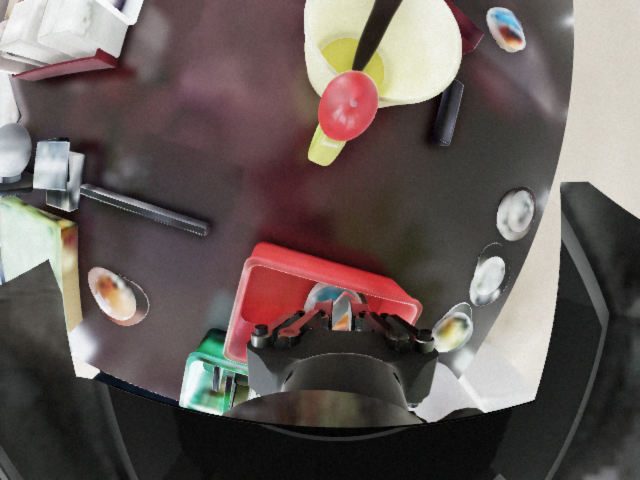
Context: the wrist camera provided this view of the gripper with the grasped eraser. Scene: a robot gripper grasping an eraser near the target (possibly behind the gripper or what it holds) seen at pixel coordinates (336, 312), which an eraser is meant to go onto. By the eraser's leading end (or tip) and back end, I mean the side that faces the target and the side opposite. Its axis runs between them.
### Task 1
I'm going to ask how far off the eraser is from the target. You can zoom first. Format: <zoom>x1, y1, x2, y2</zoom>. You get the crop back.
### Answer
<zoom>280, 250, 390, 360</zoom>
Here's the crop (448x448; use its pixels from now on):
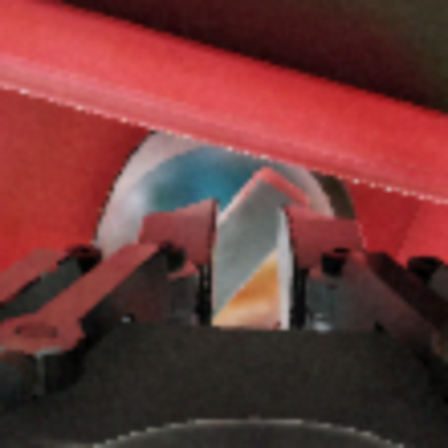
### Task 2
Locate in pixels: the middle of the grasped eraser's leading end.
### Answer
(235, 237)
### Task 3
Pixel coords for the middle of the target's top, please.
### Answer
(230, 256)
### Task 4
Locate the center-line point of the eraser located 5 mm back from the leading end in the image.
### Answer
(235, 248)
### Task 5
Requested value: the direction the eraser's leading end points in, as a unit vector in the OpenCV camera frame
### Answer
[0.09, -0.20, 0.97]
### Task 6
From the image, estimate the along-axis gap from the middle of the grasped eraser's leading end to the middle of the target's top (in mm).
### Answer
14.9 mm
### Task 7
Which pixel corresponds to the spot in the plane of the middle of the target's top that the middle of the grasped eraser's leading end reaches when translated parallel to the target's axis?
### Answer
(223, 204)
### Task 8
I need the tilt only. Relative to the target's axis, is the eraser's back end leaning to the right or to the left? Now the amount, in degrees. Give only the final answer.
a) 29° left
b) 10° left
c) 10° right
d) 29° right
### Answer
b
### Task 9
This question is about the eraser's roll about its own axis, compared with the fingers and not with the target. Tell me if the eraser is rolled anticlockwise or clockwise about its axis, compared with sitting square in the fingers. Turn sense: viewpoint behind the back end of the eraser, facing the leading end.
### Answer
clockwise
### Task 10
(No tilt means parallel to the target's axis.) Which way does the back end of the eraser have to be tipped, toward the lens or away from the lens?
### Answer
Away from the lens
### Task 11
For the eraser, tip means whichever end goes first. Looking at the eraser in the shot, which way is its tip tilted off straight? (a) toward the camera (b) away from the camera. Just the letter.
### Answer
b
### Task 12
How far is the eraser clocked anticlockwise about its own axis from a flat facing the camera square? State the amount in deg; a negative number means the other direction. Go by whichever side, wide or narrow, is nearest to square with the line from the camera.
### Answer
-34
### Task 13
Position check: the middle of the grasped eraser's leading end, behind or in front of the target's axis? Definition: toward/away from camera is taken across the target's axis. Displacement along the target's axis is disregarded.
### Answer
in front
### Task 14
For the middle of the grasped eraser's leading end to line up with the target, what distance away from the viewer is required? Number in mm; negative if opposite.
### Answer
14.0
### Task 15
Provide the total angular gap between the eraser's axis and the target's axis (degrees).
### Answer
14°
